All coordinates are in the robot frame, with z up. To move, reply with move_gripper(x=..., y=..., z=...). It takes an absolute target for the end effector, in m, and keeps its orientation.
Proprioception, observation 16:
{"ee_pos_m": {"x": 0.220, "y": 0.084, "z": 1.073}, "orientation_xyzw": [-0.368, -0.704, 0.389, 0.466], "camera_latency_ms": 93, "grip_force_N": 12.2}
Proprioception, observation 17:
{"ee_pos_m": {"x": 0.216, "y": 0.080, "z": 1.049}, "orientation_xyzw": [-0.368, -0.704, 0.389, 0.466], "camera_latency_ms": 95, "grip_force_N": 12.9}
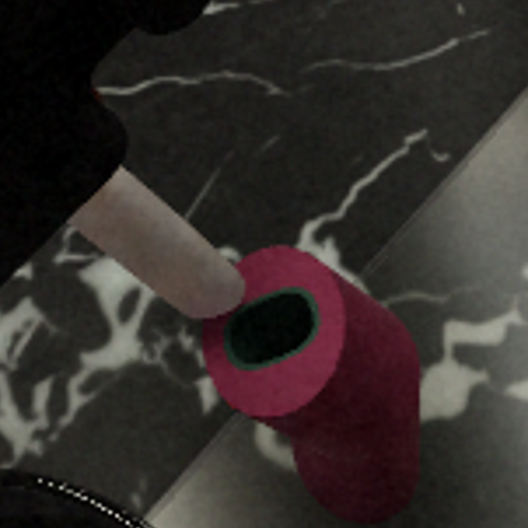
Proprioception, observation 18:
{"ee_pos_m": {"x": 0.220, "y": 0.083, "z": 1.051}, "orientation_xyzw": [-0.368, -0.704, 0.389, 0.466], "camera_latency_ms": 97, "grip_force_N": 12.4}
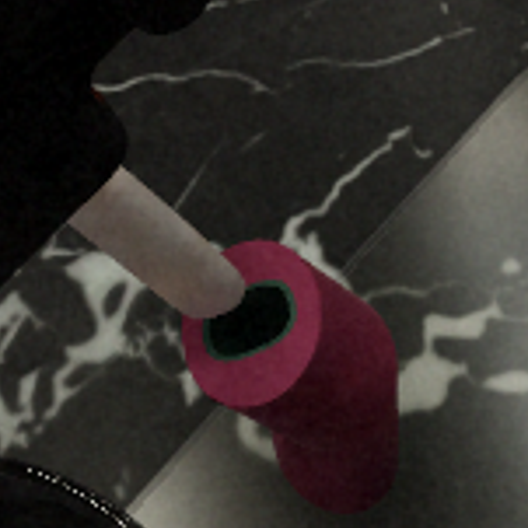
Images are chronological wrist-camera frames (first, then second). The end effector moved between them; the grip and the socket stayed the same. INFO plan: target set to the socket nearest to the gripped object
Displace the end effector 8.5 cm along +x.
move_gripper(x=0.305, y=0.083, z=1.051)

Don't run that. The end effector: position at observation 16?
{"x": 0.220, "y": 0.084, "z": 1.073}
